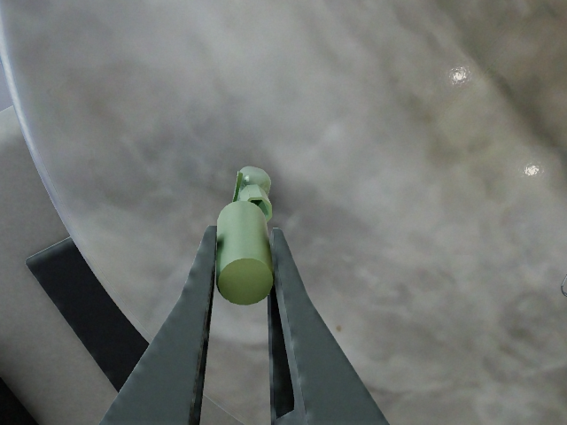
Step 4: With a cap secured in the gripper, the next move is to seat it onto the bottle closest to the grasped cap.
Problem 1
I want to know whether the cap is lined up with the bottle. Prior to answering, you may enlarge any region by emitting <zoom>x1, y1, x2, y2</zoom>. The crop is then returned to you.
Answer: <zoom>190, 190, 320, 320</zoom>
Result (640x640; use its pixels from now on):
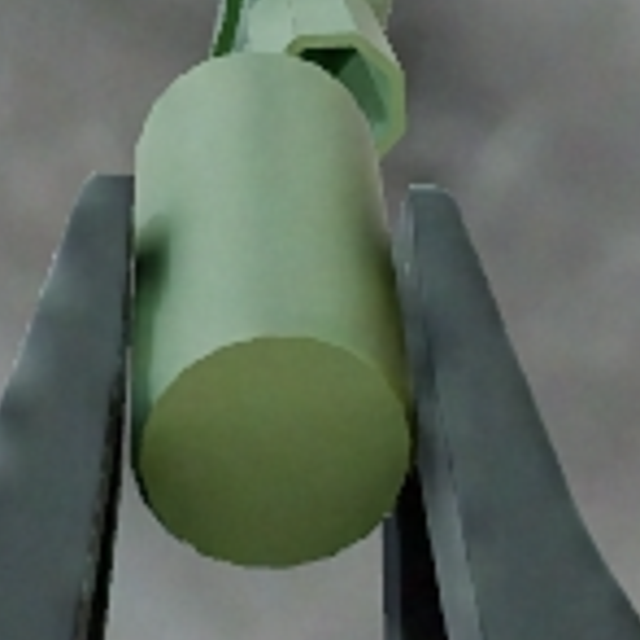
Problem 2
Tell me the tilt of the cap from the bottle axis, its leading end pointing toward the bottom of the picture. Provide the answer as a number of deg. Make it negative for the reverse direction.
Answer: -9.3
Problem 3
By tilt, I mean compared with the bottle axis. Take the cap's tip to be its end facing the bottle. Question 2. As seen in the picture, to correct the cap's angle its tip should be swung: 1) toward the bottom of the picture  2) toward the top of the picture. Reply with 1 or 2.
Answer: 1
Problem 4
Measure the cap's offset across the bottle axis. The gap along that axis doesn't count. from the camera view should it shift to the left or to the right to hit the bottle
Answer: to the right
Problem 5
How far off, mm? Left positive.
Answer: 8.1 mm
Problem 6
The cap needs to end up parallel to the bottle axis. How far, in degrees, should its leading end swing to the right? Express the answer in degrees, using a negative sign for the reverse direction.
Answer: 0.0
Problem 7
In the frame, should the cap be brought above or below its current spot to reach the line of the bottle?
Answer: Below
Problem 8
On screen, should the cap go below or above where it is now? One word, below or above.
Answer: below
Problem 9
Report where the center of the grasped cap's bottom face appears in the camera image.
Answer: [256, 161]
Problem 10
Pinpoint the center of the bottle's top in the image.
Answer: [331, 106]
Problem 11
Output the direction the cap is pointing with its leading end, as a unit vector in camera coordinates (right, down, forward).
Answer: [-0.13, -0.37, 0.92]
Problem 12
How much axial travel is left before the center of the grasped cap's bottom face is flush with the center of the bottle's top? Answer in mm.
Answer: Can't tell exactly from nearly end-on: probably 22 to 42 mm. A side view would help.
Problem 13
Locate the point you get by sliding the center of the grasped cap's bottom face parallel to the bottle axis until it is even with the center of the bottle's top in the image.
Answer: [250, 95]
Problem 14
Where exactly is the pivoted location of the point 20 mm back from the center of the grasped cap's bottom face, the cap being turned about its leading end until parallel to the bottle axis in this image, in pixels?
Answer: [262, 225]
